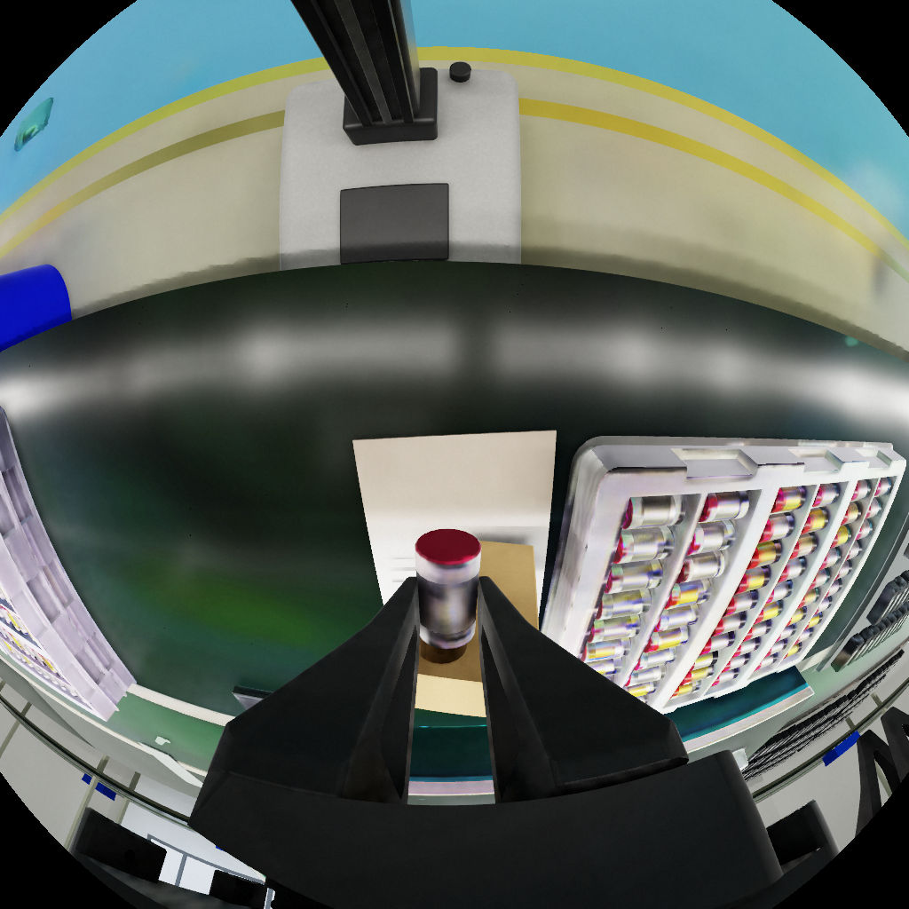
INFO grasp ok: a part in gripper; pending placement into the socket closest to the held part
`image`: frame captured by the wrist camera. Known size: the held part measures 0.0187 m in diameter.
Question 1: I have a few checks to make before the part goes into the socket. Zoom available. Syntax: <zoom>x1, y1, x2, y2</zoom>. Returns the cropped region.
<zoom>330, 480, 560, 710</zoom>
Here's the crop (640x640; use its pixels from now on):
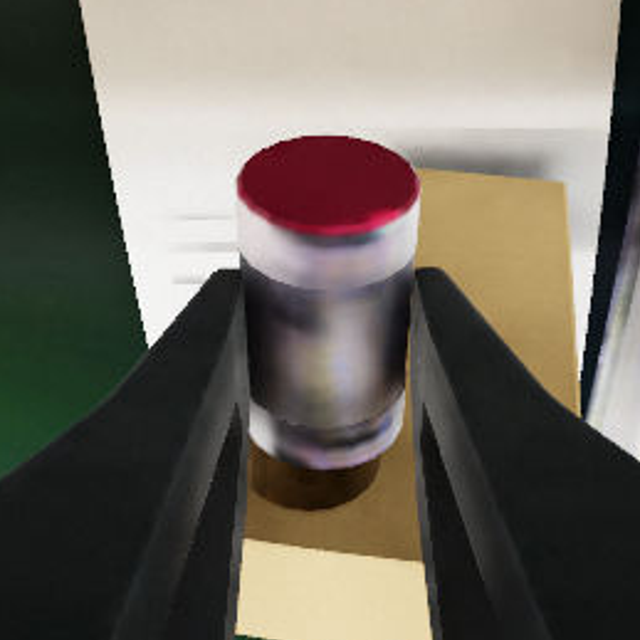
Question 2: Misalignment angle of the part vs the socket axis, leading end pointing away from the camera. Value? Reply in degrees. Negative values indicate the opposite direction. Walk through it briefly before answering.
Leading end at (323, 415)
30 mm back along its center line: (327, 208)
If it were straight, that would be at (333, 224)
The difference has a component of 16.0 px away from the camera
At about 6.09 px/mm, that's 16.0 / 6.09 = 2.6 mm
Its tail end leans asin(2.6 / 30) = 5° that way, so its leading end points towards the camera
So: -5
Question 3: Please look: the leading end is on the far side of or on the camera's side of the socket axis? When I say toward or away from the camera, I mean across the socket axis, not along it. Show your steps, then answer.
Leading end at (323, 415), socket at (307, 454)
Gap along the axis ≈ 17.2 mm
Pushed straight in, it lands at (318, 498)
Its miss has a component of 43.9 px towards the camera
Scale that way ≈ 5.83 px/mm
Offset = 43.9 / 5.83 = 7.5 mm
So: Camera's side
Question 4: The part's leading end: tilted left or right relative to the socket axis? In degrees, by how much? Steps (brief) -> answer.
Leading end at (323, 415)
30 mm back along its center line: (327, 208)
If it were straight, that would be at (333, 224)
The difference has a component of 6.8 px left
At about 9.83 px/mm, that's 6.8 / 9.83 = 0.7 mm
Its tail end leans asin(0.7 / 30) = 1° that way, so its leading end points right
So: 1° right
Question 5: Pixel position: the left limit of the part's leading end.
(243, 412)
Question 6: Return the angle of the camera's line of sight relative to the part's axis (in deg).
45
